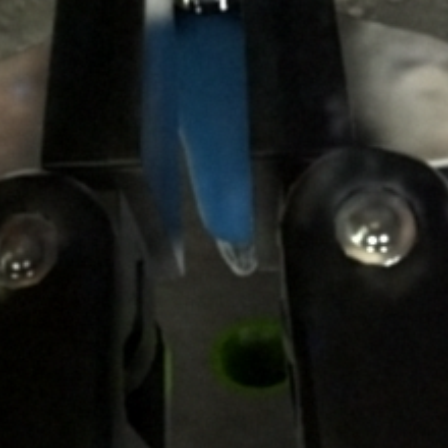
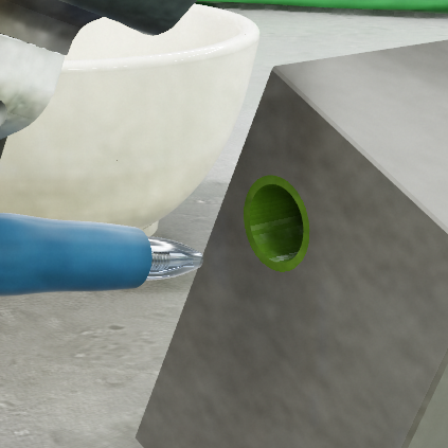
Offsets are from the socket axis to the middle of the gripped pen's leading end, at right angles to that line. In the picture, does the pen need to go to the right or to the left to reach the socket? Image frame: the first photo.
It needs to go to the right.
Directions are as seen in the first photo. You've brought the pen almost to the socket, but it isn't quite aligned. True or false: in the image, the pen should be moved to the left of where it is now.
False
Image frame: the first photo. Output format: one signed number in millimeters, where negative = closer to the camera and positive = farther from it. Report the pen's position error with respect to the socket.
2.6
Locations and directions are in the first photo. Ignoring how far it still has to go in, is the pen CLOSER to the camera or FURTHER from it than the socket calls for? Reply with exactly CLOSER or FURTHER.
FURTHER
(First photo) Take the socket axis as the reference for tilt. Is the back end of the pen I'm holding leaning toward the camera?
Yes.
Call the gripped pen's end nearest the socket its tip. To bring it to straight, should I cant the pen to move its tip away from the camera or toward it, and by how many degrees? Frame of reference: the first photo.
Tip toward the camera, 11.4°
